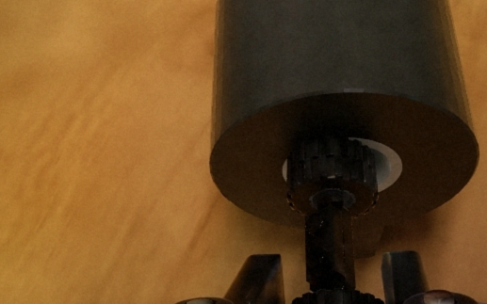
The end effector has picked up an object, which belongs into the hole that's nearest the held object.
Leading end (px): (330, 158)
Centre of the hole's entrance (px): (341, 170)
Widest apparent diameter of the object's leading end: 88 px
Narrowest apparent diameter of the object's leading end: 48 px
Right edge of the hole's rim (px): (391, 167)
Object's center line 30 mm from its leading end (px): (335, 275)
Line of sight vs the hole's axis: 58.6°
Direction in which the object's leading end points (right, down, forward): [0.06, -0.78, 0.63]
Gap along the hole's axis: 1.9 mm
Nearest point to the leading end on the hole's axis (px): (342, 176)
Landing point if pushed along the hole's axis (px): (330, 152)
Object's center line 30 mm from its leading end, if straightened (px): (338, 277)

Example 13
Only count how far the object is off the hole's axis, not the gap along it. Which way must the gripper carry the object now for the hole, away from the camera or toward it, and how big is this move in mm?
Away from the camera, 8.5 mm.

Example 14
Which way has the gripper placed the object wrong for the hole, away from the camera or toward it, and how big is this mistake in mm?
Toward the camera, 8.5 mm.

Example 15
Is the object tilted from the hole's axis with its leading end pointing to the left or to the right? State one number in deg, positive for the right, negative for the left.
1.1

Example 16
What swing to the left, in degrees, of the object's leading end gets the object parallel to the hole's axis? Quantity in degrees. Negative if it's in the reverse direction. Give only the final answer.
1.1

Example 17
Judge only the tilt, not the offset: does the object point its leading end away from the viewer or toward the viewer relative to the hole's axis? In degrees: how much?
Away, 1.3°

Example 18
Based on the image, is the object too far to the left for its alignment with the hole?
Yes

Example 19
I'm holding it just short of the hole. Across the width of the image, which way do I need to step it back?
To the right.
